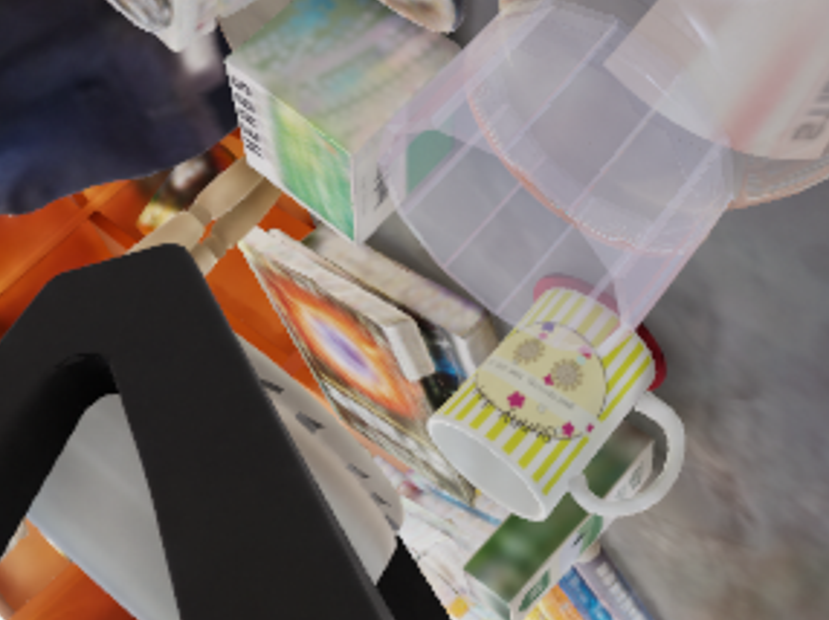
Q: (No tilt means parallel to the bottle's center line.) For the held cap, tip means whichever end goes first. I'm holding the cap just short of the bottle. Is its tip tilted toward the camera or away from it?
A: Away from the camera.
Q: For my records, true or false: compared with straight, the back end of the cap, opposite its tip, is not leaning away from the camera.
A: True
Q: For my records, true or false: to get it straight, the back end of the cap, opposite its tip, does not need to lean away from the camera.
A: False
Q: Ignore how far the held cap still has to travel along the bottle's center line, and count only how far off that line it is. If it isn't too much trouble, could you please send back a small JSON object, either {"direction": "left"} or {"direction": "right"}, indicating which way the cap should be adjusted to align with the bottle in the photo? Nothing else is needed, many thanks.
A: {"direction": "right"}
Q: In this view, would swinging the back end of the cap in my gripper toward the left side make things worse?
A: No
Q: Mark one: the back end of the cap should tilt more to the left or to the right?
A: left
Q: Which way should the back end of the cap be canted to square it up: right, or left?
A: It should be canted left.
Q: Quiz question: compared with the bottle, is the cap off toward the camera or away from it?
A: Away from it
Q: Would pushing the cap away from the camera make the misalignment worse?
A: Yes
